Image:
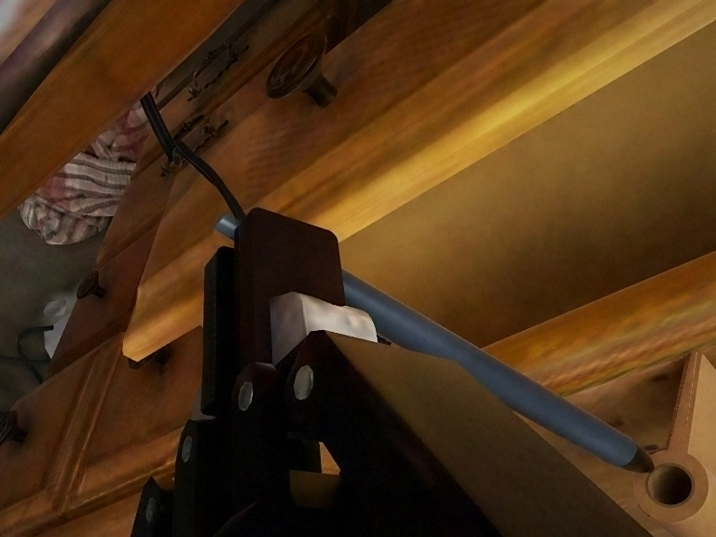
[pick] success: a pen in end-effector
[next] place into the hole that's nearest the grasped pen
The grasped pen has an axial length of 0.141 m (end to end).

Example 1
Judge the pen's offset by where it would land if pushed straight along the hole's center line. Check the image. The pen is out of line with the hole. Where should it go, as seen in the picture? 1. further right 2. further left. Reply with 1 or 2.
1

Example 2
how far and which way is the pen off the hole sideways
3 mm left

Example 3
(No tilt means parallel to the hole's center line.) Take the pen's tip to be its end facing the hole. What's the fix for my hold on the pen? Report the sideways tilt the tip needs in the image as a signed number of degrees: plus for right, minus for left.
-13°

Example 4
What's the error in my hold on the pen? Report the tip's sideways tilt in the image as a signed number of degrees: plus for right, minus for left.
13°

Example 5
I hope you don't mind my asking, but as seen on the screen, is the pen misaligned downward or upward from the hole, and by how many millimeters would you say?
Upward, 5 mm

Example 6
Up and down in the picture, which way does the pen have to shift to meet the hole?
Down

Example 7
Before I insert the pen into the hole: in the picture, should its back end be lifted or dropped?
Dropped
